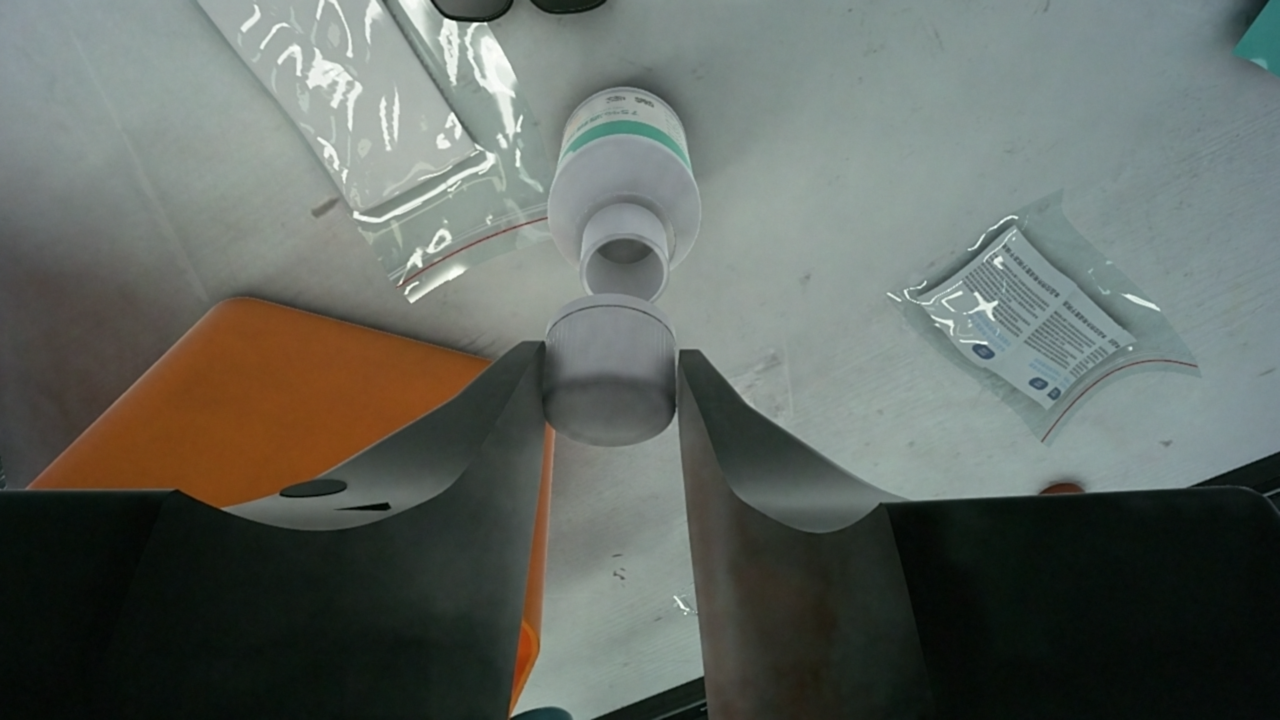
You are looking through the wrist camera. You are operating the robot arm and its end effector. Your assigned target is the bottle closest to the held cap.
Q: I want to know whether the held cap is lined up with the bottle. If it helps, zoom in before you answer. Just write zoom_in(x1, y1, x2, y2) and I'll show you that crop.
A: zoom_in(430, 100, 770, 440)
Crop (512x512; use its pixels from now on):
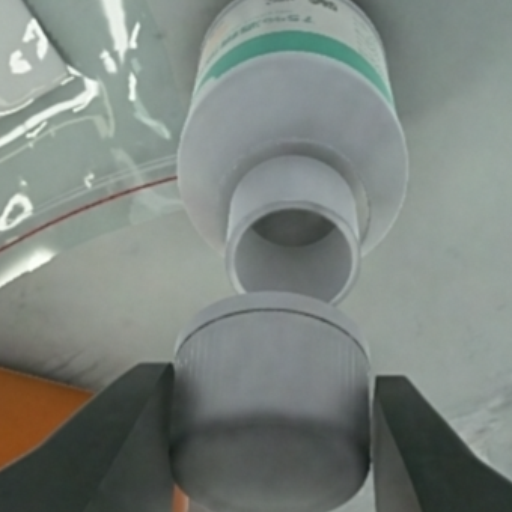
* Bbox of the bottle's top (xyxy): [225, 199, 361, 320]
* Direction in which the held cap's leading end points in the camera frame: [0.00, -0.78, 0.62]
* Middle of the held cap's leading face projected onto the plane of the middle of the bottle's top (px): (275,260)
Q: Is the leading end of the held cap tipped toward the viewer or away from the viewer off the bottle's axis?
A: Toward
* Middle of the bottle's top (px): (293,262)
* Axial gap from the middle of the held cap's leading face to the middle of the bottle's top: 3.04 cm
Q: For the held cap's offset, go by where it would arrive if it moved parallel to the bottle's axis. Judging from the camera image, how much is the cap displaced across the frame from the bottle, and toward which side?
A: 3.0 mm toward the left
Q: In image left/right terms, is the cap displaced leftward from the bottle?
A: Yes
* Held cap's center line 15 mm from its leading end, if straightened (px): (271,417)
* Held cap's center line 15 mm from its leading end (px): (270,441)
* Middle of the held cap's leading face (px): (272,357)
